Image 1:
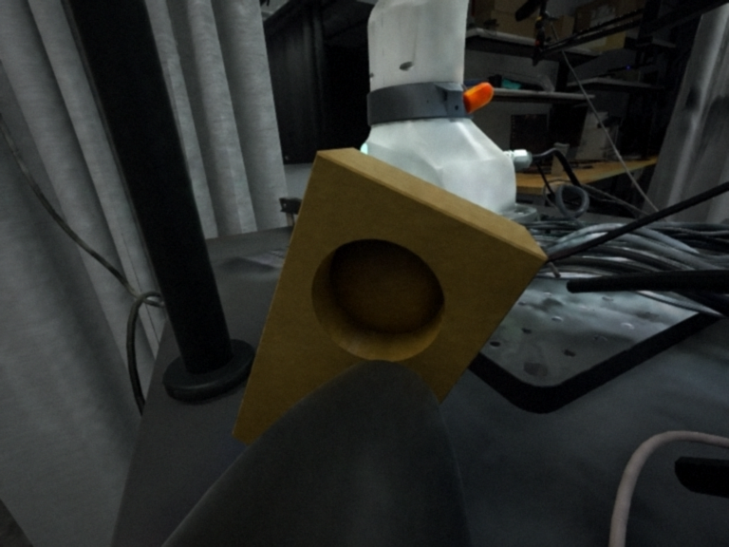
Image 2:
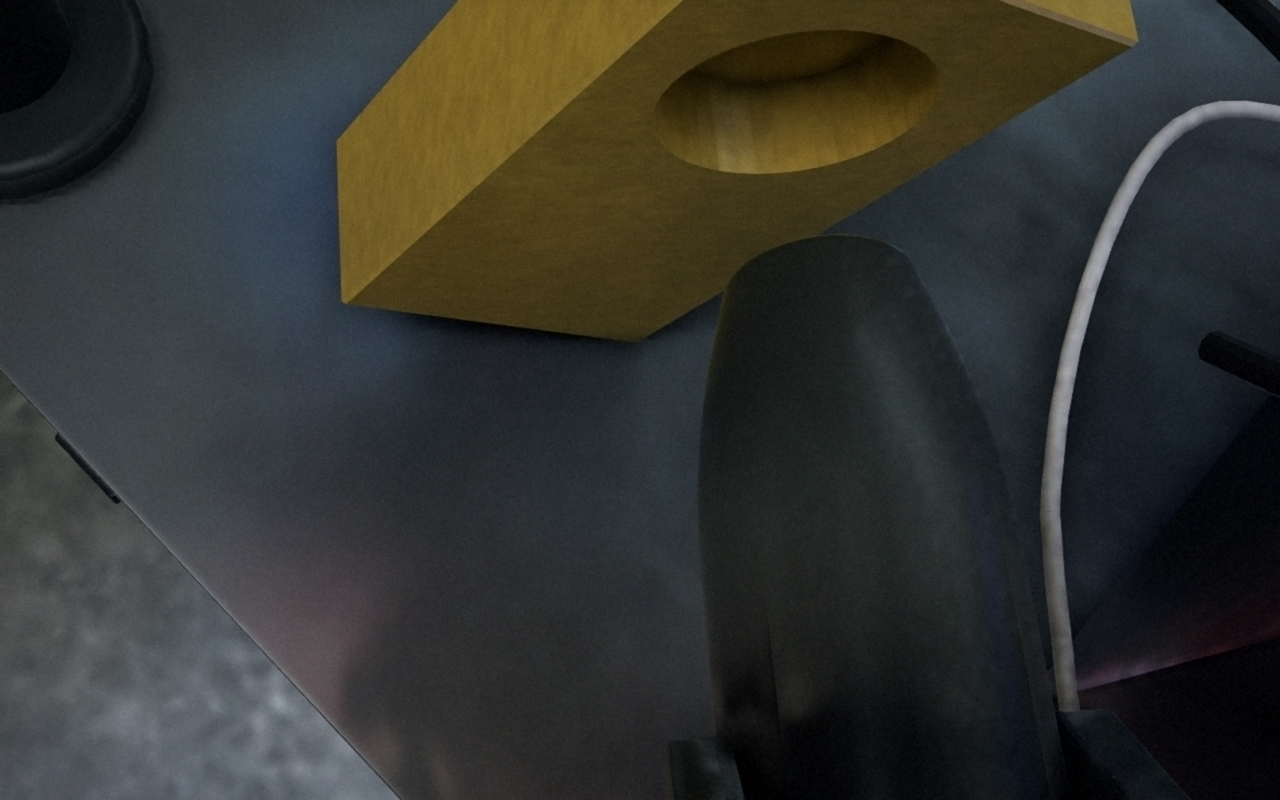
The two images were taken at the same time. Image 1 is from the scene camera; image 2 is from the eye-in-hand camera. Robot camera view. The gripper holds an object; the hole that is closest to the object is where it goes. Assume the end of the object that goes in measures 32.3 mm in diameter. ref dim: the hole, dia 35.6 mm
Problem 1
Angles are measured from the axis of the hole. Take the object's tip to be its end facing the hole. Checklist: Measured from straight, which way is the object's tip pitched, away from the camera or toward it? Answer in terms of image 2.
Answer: The tip is pitched 6.4° away from the camera.
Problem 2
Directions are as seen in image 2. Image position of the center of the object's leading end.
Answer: [817, 275]
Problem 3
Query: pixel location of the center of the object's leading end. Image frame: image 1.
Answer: [386, 404]
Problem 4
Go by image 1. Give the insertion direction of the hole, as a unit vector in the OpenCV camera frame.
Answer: [0.26, -0.37, 0.89]
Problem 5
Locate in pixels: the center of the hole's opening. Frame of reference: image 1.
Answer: [374, 304]
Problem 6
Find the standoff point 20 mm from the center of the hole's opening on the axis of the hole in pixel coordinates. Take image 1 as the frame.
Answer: [352, 349]
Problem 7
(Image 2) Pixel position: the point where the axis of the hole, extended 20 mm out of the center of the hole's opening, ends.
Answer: [815, 257]
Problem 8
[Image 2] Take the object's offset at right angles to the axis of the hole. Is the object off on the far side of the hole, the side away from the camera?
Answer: Yes
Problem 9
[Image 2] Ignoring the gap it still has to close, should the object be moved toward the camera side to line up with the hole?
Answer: Yes
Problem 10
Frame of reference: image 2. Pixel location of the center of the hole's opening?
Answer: [795, 108]
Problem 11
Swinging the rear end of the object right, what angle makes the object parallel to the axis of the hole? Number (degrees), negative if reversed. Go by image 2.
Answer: -0.5
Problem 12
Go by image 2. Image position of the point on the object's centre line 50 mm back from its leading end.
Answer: [870, 644]
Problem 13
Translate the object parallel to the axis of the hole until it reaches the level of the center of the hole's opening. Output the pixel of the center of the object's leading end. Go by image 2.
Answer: [803, 173]
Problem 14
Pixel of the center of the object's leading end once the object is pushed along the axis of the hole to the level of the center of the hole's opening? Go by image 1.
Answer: [397, 364]
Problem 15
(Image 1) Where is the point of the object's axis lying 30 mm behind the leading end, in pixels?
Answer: [341, 533]
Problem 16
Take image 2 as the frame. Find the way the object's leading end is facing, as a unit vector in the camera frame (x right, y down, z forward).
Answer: [-0.08, -0.91, 0.40]
